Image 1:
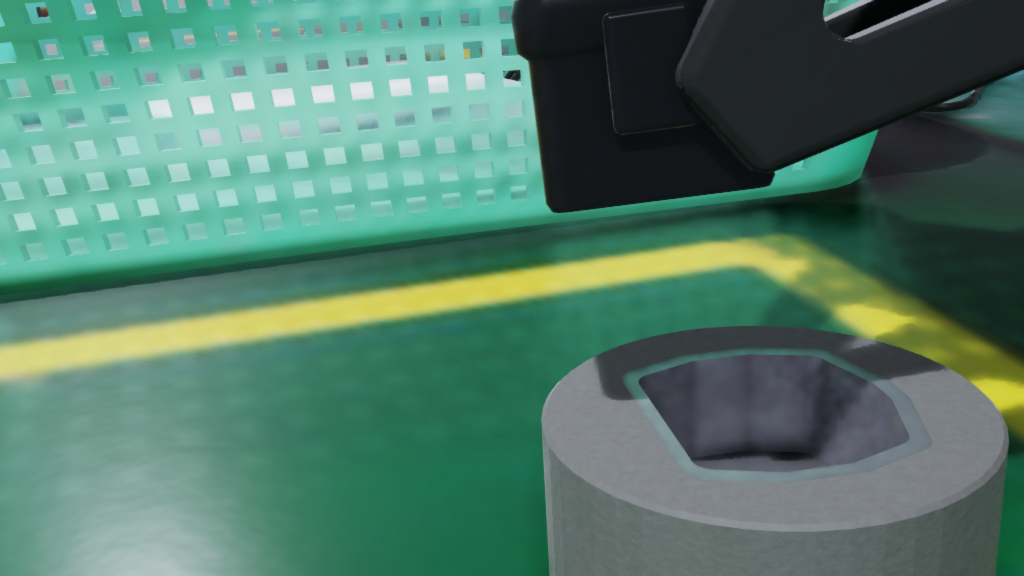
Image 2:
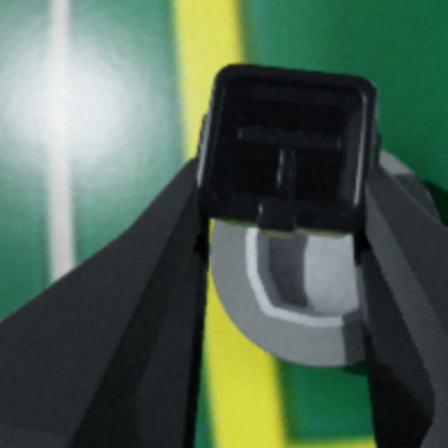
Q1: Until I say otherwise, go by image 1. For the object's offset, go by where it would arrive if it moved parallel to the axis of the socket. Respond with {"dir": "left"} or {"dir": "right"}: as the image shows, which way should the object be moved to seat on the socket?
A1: {"dir": "right"}
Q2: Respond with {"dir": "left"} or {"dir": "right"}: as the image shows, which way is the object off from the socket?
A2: {"dir": "left"}
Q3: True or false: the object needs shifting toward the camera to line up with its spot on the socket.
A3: False
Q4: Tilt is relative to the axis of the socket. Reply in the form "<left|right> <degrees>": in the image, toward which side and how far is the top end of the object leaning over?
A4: left 5
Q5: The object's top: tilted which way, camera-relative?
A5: Away from the camera.
